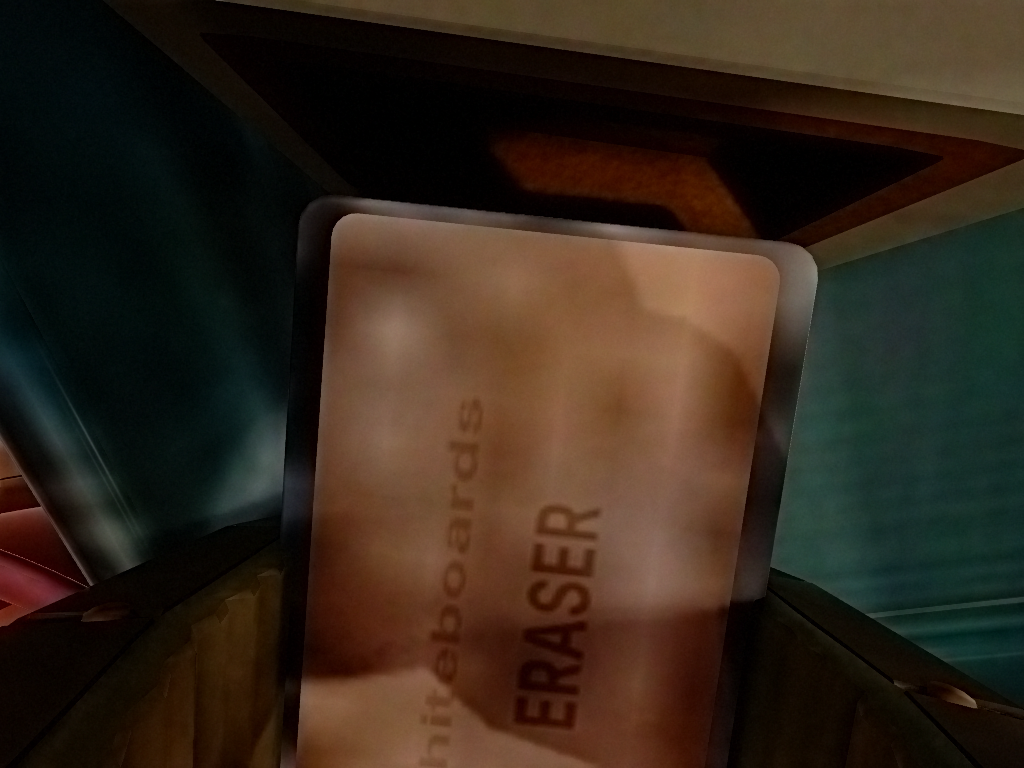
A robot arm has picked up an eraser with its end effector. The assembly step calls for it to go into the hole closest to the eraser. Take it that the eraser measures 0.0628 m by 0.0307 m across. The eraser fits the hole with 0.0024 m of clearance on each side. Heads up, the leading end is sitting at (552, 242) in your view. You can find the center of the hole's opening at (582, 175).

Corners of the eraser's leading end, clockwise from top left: (305, 189), (818, 242), (713, 276), (379, 241)
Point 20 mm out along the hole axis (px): (559, 322)
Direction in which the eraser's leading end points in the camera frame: [0.10, -0.99, -0.09]
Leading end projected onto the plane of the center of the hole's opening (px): (560, 190)
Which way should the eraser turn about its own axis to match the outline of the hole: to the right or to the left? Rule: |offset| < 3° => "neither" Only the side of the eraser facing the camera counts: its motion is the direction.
neither
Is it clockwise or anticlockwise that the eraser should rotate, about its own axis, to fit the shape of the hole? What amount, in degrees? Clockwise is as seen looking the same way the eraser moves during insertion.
1.3° anticlockwise
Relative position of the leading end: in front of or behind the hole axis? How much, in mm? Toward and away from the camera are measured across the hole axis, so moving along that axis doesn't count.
6.3 mm behind
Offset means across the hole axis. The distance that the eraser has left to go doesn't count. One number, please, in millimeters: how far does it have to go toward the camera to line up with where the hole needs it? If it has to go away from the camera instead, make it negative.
+6.3 mm
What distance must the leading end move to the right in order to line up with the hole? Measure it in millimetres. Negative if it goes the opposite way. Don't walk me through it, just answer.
+2.8
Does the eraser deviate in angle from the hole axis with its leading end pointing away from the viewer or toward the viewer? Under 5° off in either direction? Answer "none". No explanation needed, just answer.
none
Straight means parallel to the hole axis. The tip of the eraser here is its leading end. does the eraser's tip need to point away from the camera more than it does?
yes
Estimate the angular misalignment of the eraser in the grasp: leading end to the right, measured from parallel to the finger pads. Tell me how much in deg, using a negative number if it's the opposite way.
+0.2
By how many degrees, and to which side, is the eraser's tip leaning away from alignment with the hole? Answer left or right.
2.7 degrees, left
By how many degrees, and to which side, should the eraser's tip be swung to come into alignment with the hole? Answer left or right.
2.7 degrees, right
